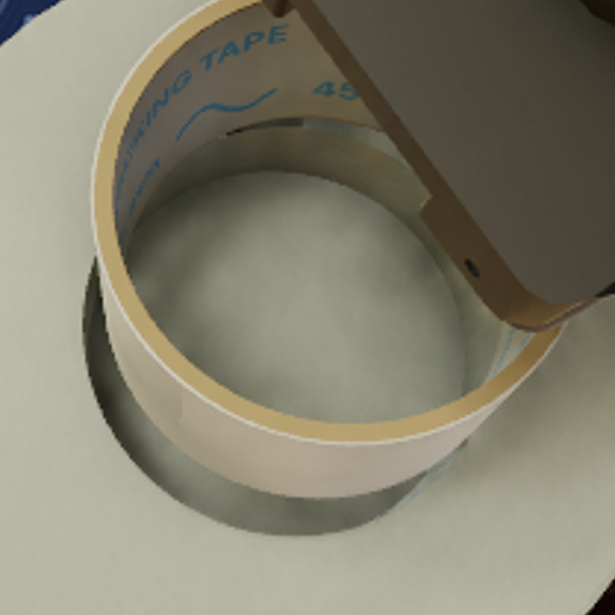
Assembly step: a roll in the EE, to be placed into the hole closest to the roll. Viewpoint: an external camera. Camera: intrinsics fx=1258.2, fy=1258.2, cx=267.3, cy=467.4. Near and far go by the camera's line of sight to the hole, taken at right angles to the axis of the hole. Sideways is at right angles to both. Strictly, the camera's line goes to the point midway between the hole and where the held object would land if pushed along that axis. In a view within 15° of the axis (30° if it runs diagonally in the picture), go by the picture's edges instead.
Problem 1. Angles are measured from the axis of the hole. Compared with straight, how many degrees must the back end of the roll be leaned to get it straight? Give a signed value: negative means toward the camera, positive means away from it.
-4°
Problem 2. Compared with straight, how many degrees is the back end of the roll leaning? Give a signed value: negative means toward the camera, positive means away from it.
+4°
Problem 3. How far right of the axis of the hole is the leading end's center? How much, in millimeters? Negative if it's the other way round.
+0.3
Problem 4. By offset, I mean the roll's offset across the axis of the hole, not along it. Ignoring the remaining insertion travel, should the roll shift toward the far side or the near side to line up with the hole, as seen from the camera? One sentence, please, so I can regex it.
It should shift toward the near side.
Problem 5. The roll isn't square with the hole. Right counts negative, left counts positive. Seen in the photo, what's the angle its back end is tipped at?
4°
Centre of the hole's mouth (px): (293, 327)
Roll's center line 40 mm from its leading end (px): (341, 211)
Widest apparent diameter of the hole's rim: 418 px
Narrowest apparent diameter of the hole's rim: 403 px
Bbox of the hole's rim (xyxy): [82, 127, 497, 536]
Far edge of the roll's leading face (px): (406, 126)
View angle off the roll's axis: 21°
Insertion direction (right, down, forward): [-0.10, 0.12, 0.99]
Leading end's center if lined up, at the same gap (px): (297, 320)
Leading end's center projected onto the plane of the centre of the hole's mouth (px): (309, 301)
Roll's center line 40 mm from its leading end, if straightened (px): (347, 232)
